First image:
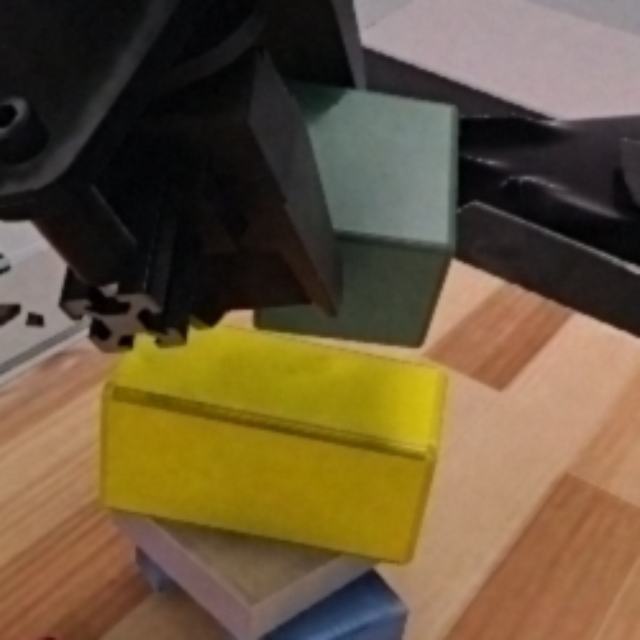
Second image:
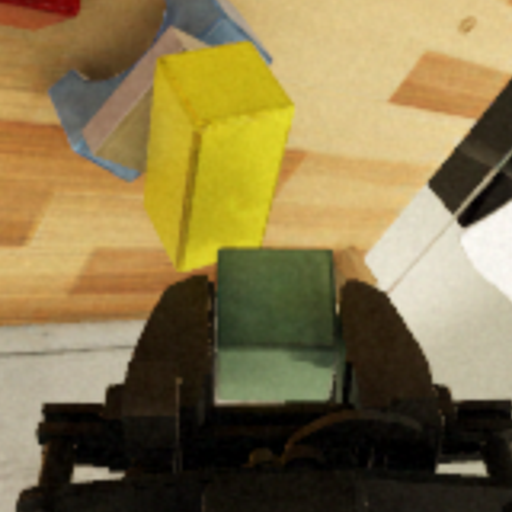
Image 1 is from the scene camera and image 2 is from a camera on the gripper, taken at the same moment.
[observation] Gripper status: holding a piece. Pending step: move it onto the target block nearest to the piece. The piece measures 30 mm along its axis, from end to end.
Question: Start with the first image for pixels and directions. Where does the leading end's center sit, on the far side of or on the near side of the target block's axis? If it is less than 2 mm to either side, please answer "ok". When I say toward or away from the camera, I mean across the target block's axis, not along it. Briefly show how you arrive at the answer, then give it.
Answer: The first image: leading end at [344, 271], target block at [286, 375]
The second image: leading end at [272, 277], target block at [234, 197]
Let g be the gap along the axis, d the offset away from the first image's camera, and s the offset to the right in the first image
s ≈ 7.4 mm
In the first image it looks 19.5 mm out along the axis: 0.81 g + 0.58 d - 0.01 s = 19.5
In the second image it looks -2.0 mm across the axis (right is positive): 0.93 d - 0.36 s = -2.0
Solving: g = 23.7 mm, d = 0.7 mm
So: ok
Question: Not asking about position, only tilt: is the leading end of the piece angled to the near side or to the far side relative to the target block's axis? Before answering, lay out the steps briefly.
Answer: If it were straight, the piece would be seen about 60° from end-on
It's seen about 35° from end-on
Its rear end leans 60 - 35 = 25° to the near side, so its leading end points to the far side
So: Far side
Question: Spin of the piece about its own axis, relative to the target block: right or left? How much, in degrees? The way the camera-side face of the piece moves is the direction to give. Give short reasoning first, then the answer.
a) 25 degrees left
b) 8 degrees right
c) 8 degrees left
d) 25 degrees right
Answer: Across its leading end, its midline runs from [260, 260] to [426, 281]
Matched to the target block, that would run from [262, 250] to [424, 290]
So it's rolled about 8° right
So: b
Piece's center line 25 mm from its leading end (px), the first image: [361, 179]
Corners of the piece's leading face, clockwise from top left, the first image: [269, 192], [428, 215], [423, 353], [250, 332]
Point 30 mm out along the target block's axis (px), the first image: [306, 233]
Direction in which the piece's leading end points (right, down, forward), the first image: [-0.21, 0.48, 0.85]
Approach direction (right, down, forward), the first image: [-0.20, 0.80, 0.56]
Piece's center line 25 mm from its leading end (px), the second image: [275, 360]
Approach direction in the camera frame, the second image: [-0.46, -0.73, 0.50]
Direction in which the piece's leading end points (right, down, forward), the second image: [-0.04, -0.80, 0.60]
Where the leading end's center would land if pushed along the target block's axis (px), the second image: [235, 213]
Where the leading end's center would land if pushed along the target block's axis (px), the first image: [326, 379]
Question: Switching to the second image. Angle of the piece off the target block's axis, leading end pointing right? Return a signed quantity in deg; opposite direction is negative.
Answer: +24
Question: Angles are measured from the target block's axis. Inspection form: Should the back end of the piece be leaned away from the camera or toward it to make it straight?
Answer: The back end should be leaned 9° away from the camera.
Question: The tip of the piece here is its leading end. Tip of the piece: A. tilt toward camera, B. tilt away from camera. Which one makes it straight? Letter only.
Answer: A
